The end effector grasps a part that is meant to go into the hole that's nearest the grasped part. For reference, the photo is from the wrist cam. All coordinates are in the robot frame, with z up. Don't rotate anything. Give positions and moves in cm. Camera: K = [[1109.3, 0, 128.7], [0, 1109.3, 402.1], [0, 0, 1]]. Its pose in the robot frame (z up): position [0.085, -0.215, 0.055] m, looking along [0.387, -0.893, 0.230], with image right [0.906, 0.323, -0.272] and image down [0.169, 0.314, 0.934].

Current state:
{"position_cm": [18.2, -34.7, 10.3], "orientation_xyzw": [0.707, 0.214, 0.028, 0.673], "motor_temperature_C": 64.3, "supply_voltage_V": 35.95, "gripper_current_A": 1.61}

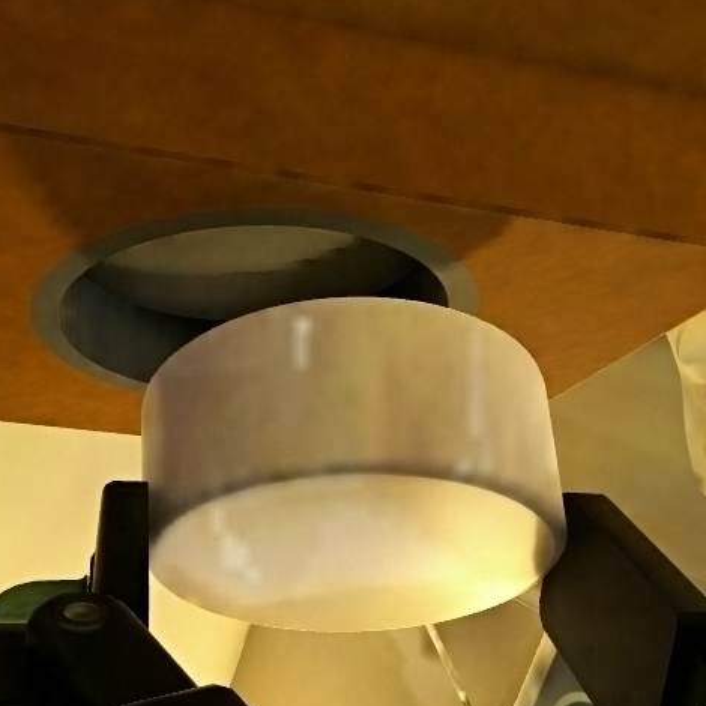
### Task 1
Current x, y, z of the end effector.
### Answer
[18.2, -34.7, 10.3]
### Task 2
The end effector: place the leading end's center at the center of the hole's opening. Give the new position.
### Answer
[17.4, -36.8, 9.6]
